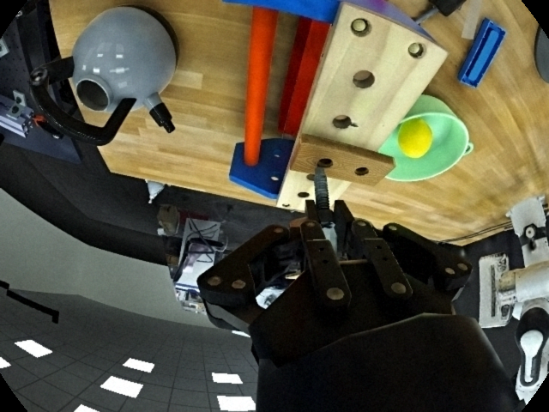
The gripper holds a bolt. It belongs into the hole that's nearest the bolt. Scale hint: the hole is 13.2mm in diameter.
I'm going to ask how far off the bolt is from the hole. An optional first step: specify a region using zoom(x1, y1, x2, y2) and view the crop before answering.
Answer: zoom(270, 140, 370, 240)
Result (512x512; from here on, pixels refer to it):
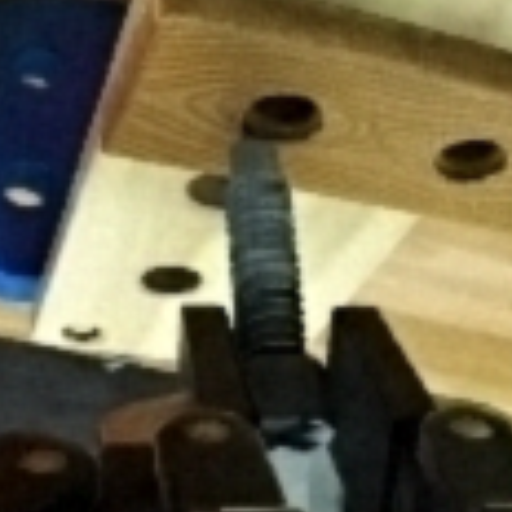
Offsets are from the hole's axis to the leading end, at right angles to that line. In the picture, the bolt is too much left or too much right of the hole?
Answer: Too much left
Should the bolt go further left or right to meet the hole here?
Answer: right
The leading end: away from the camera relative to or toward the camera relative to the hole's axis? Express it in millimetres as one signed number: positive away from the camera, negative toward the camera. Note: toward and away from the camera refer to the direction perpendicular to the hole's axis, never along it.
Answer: 6
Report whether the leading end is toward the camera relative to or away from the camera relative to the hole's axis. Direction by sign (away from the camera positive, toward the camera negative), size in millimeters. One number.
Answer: 6
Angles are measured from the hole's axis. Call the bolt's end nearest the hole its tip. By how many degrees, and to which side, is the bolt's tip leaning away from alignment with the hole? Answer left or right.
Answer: 3 degrees, left
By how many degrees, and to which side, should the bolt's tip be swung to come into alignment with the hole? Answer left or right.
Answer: 3 degrees, right
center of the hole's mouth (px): (283, 120)
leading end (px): (252, 150)
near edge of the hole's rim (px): (282, 96)
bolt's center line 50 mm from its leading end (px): (277, 425)
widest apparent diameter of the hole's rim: 80 px
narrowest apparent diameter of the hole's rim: 46 px
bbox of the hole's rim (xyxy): [242, 96, 322, 142]
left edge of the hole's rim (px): (242, 121)
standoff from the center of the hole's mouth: 2 mm
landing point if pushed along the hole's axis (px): (252, 140)
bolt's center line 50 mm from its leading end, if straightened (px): (257, 428)
